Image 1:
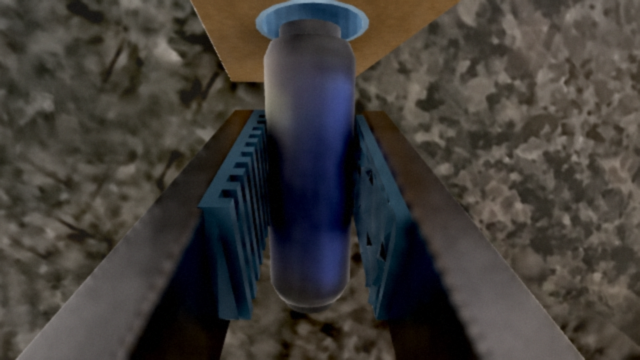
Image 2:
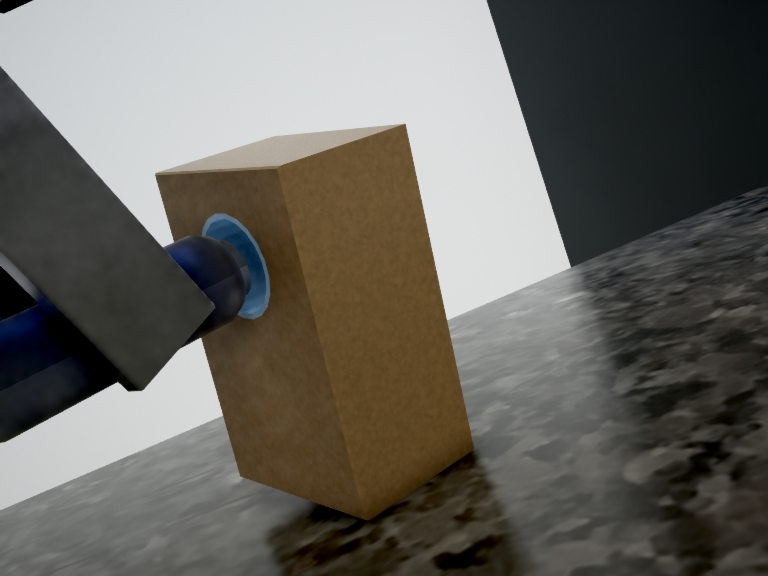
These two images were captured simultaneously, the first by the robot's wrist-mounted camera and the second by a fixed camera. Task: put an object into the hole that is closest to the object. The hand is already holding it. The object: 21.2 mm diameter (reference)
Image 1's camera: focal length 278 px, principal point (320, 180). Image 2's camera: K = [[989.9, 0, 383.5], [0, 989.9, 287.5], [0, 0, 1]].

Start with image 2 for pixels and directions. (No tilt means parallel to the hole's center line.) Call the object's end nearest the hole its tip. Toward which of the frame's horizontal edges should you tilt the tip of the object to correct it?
Toward the bottom edge

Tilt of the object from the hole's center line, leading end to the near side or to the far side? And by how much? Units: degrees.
1° to the near side

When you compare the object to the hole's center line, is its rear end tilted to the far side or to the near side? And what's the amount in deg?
1° to the far side
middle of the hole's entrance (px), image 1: (312, 27)
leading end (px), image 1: (310, 30)
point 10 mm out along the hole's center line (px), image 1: (313, 73)
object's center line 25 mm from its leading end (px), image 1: (310, 140)
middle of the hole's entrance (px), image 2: (234, 266)
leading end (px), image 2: (231, 268)
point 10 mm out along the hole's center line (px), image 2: (198, 281)
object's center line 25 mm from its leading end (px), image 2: (138, 314)
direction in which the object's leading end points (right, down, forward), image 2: [0.70, -0.40, 0.60]
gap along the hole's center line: 0.5 mm
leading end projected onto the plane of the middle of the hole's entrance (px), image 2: (233, 267)
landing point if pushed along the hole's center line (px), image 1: (310, 27)

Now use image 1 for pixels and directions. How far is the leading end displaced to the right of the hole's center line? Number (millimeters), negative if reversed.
-0.6

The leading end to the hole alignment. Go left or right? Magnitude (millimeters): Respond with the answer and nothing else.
0.6 mm right
